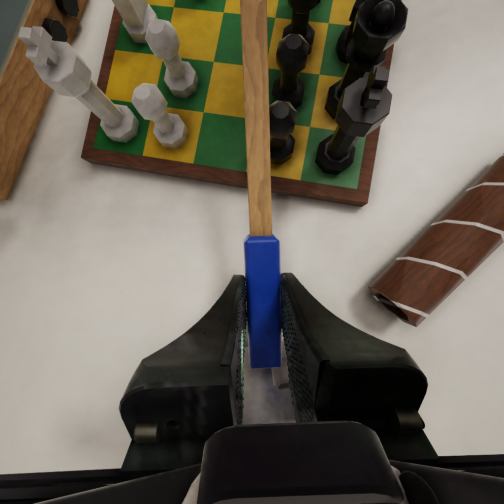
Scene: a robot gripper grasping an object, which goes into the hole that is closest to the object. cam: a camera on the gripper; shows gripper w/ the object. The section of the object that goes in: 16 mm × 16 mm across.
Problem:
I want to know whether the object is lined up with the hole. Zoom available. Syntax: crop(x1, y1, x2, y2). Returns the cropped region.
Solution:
crop(190, 250, 360, 420)
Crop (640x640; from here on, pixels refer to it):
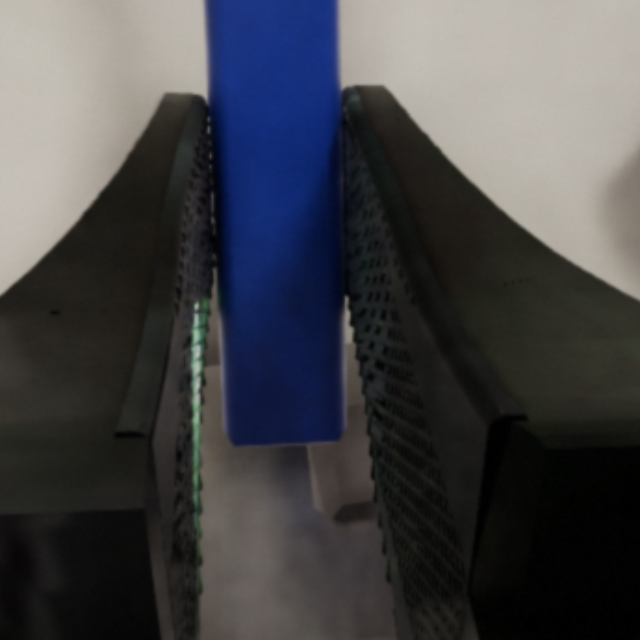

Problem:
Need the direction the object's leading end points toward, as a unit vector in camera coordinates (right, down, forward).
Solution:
[0.04, 0.98, 0.21]

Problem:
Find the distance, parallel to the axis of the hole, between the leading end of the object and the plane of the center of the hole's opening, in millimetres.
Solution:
3.3 mm

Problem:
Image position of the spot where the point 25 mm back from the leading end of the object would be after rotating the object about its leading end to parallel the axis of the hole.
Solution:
[248, 276]

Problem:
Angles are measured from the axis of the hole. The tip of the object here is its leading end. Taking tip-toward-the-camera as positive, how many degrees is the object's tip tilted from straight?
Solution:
12 degrees

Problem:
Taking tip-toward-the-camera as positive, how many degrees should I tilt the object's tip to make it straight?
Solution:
-12 degrees

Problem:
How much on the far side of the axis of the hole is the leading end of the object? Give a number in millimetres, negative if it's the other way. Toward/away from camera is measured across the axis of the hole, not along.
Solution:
6.1

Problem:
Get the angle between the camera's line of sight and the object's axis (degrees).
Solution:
54

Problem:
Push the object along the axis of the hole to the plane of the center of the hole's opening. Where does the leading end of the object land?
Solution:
[287, 435]

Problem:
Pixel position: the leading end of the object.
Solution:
[282, 418]

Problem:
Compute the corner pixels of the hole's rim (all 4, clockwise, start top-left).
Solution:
[303, 413], [425, 393], [455, 506], [316, 527]

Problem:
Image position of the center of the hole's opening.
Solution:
[374, 456]

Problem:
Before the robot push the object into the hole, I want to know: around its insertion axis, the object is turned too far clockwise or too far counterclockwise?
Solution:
Too far counterclockwise

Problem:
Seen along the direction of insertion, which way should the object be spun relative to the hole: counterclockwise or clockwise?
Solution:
It should be spun clockwise.

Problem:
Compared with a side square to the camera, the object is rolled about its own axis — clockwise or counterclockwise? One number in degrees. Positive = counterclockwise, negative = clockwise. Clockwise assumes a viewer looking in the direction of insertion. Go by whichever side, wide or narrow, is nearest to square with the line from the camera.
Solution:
3

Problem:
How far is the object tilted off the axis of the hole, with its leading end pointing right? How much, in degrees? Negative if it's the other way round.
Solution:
-10

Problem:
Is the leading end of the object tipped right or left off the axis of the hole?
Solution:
Left
